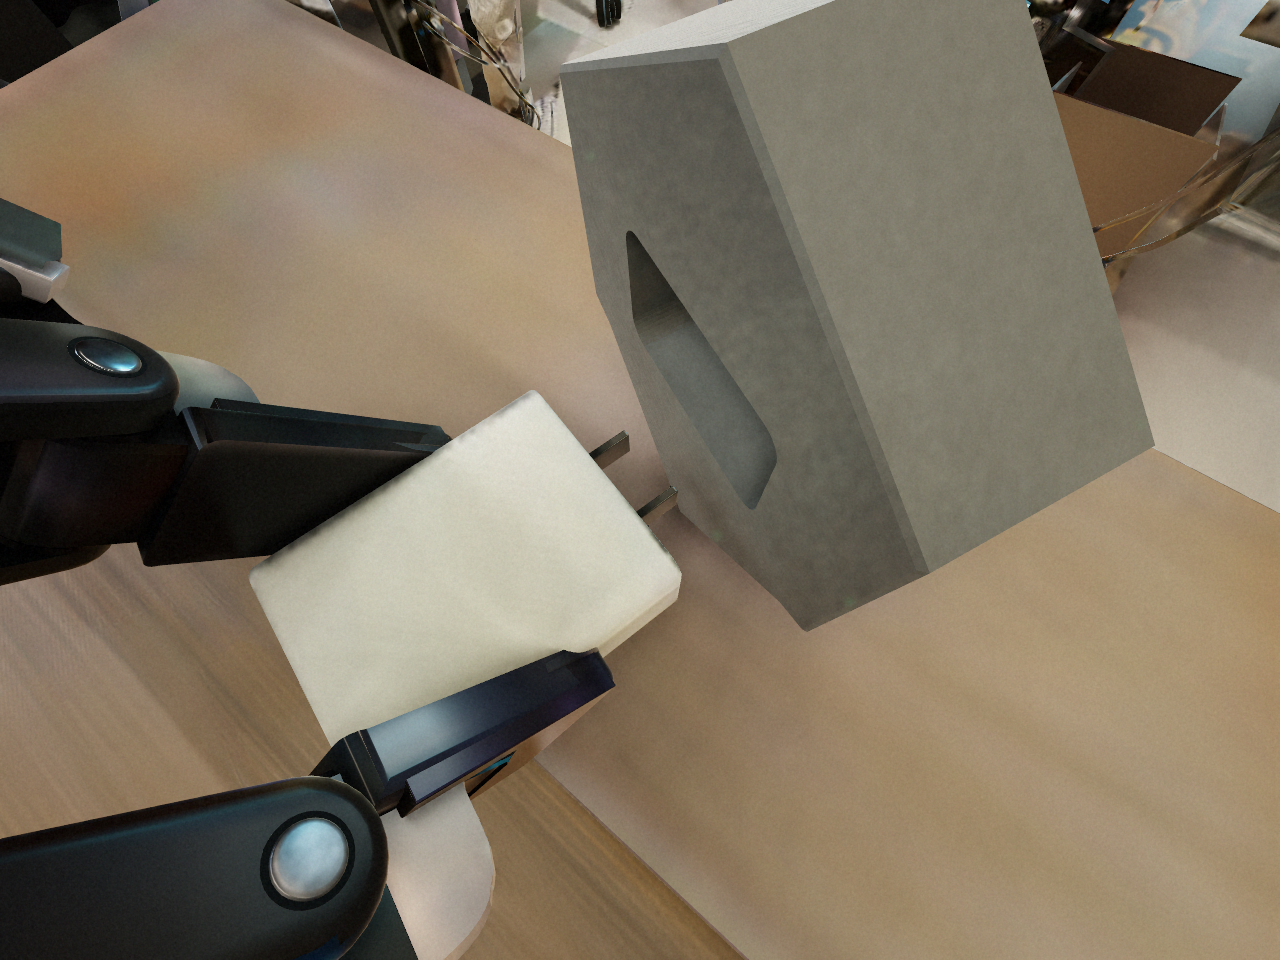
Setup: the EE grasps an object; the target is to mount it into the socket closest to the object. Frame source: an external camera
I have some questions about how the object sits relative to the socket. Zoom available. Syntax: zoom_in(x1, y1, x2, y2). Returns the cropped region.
zoom_in(170, 40, 930, 800)
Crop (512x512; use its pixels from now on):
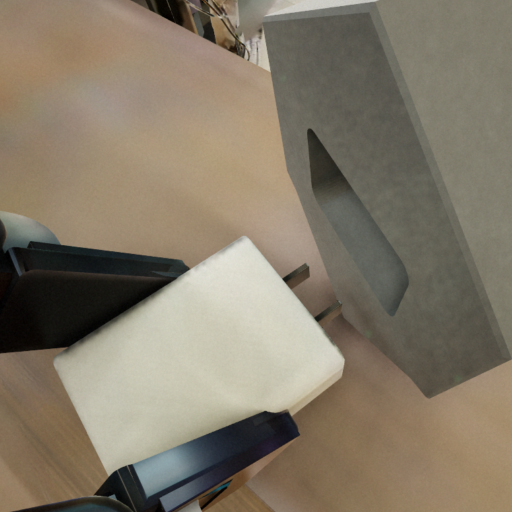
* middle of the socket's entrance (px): [351, 226]

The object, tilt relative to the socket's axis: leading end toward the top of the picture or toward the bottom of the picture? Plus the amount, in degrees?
9° up
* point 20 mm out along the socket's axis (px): [265, 267]
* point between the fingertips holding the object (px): [225, 364]

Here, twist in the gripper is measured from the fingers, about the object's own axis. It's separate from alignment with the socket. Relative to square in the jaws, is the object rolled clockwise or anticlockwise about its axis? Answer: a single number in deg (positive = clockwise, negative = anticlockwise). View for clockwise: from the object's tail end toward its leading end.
2
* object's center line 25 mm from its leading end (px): [239, 347]
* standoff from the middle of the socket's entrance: 8.5 mm

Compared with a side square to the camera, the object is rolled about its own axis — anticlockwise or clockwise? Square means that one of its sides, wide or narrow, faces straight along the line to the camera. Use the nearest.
anticlockwise

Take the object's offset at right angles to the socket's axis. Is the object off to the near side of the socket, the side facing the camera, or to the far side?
far

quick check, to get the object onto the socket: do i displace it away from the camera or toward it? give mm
toward the camera, 14.6 mm

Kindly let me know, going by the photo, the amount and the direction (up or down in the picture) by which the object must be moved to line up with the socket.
Up, 9.8 mm
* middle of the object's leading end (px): [323, 287]

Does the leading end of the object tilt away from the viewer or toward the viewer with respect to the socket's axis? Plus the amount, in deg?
6° away

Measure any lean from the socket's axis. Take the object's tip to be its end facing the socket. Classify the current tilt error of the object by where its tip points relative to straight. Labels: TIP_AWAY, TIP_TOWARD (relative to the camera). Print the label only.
TIP_AWAY
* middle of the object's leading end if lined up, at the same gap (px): [315, 243]
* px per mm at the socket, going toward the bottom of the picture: 4.8
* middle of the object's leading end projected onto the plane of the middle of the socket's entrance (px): [354, 272]

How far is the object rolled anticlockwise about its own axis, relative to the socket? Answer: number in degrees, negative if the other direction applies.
1
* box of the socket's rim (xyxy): [306, 120, 412, 321]
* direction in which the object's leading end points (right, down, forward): [0.79, -0.57, 0.23]
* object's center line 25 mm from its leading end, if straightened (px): [231, 333]
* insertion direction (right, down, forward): [0.89, -0.44, 0.13]
